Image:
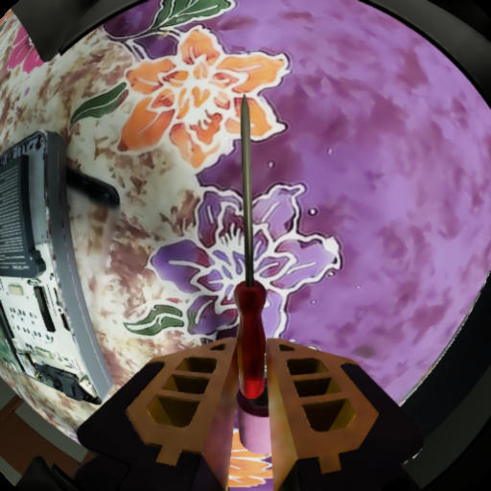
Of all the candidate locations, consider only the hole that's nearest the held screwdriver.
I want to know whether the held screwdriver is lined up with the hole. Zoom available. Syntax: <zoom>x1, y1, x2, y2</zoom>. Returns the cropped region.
<zoom>180, 320, 300, 440</zoom>
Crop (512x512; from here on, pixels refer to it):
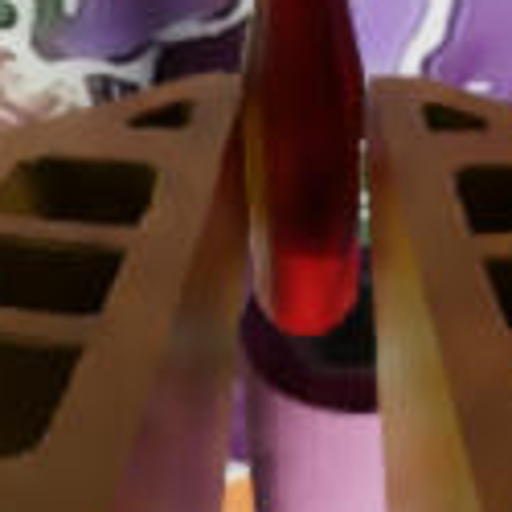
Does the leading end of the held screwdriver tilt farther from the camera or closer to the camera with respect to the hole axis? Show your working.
Leading end at [307, 312]
30 mm back along its center line: [302, 120]
If it were straight, that would be at [305, 103]
The difference has a component of 16.0 px closer to the camera
At about 6.25 px/mm, that's 16.0 / 6.25 = 2.6 mm
Its tail end leans asin(2.6 / 30) = 5° that way, so its leading end points farther from the camera
=> Farther
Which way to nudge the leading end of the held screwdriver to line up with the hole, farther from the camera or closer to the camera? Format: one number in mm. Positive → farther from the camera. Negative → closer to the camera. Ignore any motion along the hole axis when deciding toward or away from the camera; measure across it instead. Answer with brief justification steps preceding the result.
Leading end at [307, 312], hole at [360, 323]
Gap along the axis ≈ 6.1 mm
Pushed straight in, it lands at [307, 345]
Its miss has a component of 21.8 px closer to the camera
Scale that way ≈ 6.2 px/mm
Offset = 21.8 / 6.2 = 3.5 mm
=> 3.5
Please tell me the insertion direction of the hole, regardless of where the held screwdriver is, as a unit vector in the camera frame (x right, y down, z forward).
[0.02, 0.98, 0.20]
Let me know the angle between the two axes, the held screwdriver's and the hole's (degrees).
5
